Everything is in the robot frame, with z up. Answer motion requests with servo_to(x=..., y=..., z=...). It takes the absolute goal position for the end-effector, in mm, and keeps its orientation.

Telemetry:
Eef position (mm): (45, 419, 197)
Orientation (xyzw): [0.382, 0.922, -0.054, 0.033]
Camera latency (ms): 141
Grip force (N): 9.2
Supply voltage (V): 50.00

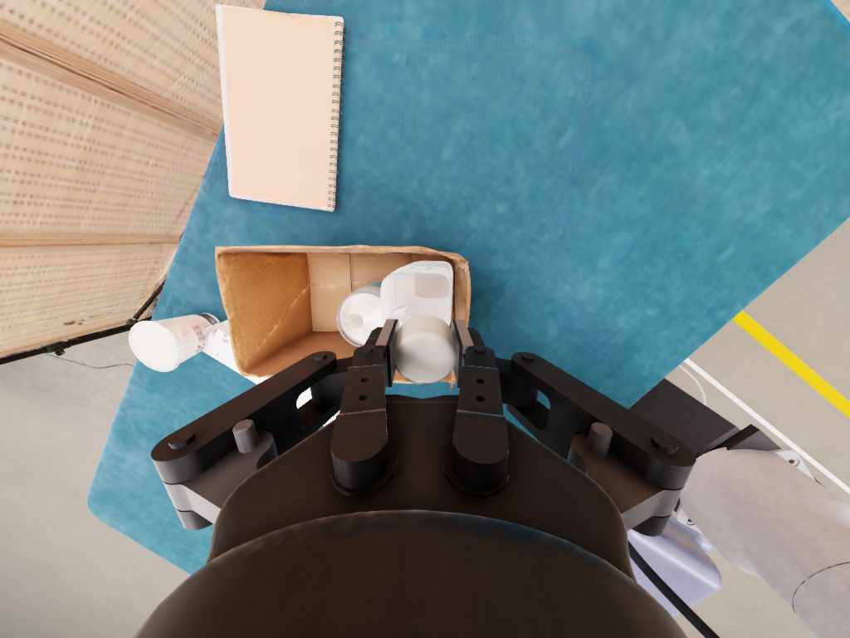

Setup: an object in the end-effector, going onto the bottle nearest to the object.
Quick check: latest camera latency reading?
141 ms
